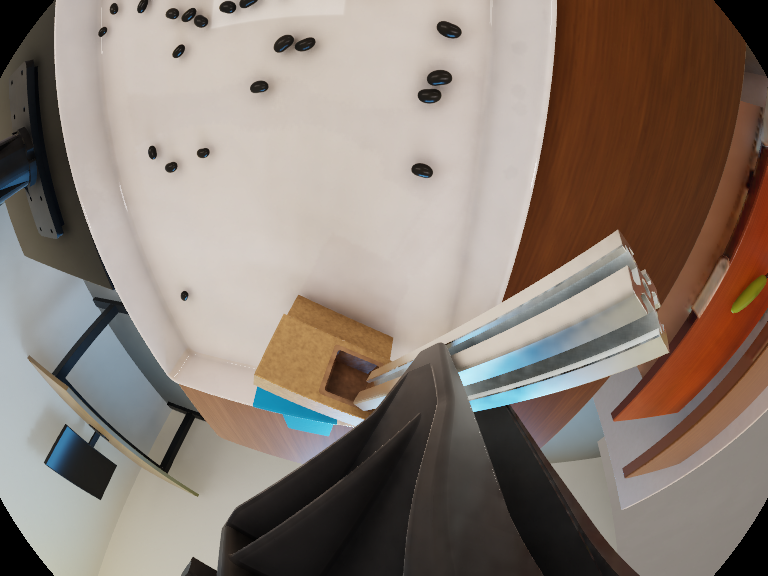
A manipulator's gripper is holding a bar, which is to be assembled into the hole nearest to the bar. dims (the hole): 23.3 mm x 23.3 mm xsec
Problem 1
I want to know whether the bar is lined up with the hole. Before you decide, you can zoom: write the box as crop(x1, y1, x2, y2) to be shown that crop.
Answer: crop(250, 300, 420, 470)
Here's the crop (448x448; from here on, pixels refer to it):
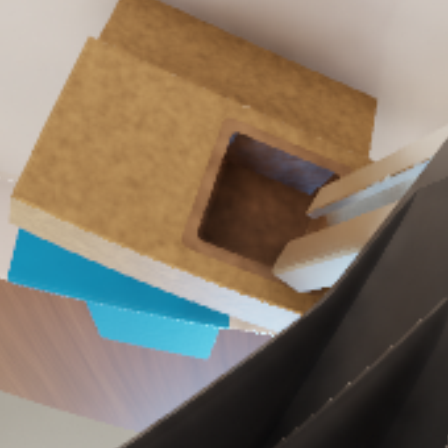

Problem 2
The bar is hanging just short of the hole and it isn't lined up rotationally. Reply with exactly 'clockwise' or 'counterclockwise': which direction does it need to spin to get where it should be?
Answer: counterclockwise

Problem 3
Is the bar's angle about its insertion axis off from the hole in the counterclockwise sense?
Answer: No.

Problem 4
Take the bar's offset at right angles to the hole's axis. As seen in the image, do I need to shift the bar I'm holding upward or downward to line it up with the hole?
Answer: upward

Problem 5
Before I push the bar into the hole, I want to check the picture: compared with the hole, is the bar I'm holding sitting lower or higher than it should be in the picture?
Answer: lower
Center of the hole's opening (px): [272, 205]
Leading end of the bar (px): [340, 257]
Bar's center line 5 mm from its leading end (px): [352, 254]
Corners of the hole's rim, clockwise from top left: [233, 129], [341, 175], [313, 283], [195, 237]
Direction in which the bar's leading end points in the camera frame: [-0.45, 0.43, 0.78]
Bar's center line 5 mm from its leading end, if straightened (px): [351, 251]
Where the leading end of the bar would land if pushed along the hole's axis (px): [332, 262]
